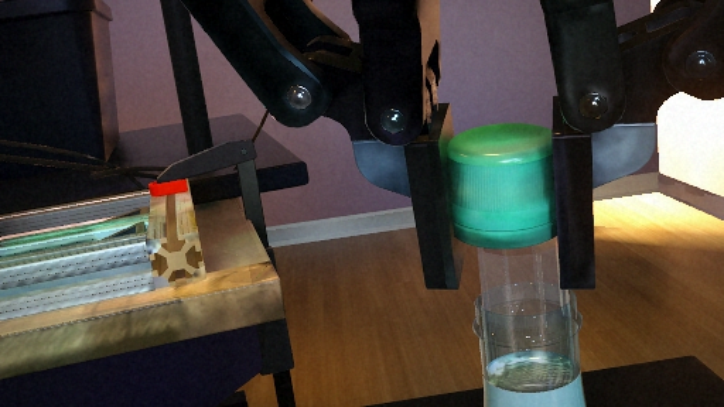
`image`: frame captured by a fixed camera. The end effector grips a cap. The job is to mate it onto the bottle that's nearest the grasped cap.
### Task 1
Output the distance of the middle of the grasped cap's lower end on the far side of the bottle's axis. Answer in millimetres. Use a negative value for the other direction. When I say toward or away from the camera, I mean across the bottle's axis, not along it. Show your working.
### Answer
Lower end at (507, 225), bottle at (519, 244)
Gap along the axis ≈ 5.5 mm
Pushed straight on, it lands at (509, 248)
Its miss has a component of 3.6 px nearer to the camera
Scale that way ≈ 1.29 px/mm
Offset = 3.6 / 1.29 = 2.8 mm
Final answer: -2.8

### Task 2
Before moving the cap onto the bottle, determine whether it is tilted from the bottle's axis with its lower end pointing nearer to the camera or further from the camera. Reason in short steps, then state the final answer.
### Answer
If it were straight, the cap would be seen about 75° from end-on
It's seen about 66° from end-on
Its back end leans 75 - 66 = 9° nearer to the camera, so its lower end points further from the camera
Final answer: Further
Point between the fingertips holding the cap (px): (511, 266)
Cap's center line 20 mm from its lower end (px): (501, 140)
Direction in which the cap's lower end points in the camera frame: [0.12, 0.92, 0.36]
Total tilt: 9°
